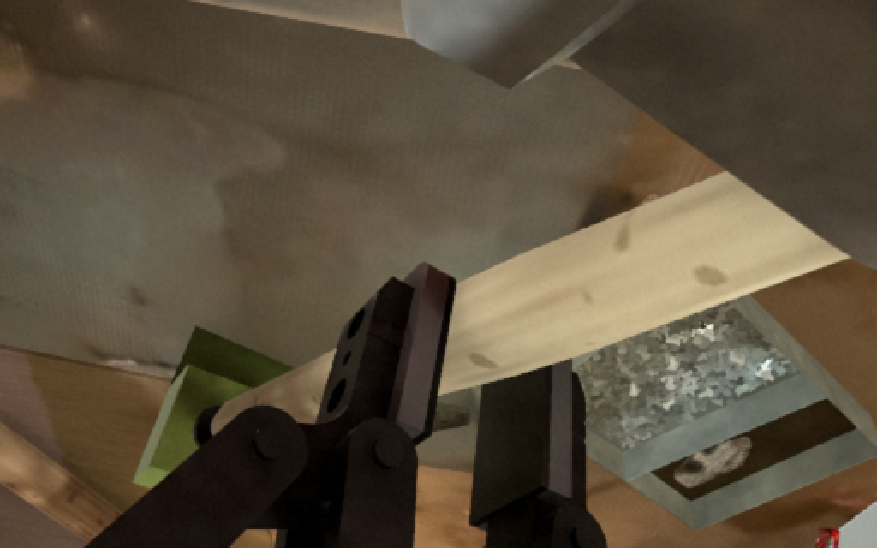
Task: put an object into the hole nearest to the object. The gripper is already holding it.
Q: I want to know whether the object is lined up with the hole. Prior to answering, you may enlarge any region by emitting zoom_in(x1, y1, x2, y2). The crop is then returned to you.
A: zoom_in(160, 340, 340, 520)
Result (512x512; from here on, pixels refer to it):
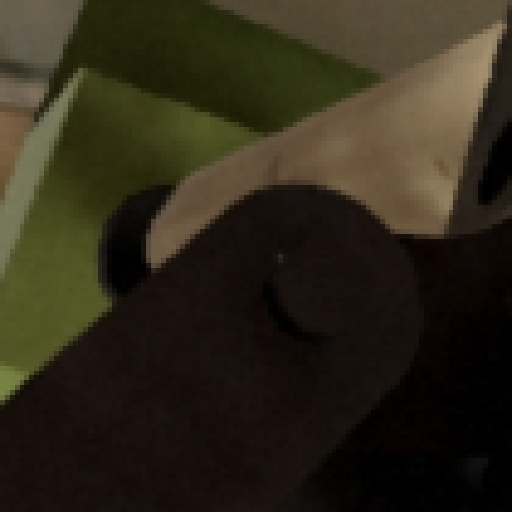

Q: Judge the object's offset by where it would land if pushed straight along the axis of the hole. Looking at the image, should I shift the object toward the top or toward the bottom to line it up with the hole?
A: Shift it toward the bottom of the image.

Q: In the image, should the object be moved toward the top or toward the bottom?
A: Bottom

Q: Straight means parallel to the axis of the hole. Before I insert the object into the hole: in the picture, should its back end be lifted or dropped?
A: Lifted
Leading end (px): x=202, y=248
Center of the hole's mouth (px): x=188, y=263
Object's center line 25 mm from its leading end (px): x=250, y=229
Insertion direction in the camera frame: [-0.48, 0.37, 0.80]
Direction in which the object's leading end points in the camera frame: [-0.47, 0.26, 0.84]
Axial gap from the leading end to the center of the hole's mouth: 2.0 mm
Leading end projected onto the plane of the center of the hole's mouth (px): x=198, y=251
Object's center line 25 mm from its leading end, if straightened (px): x=253, y=207
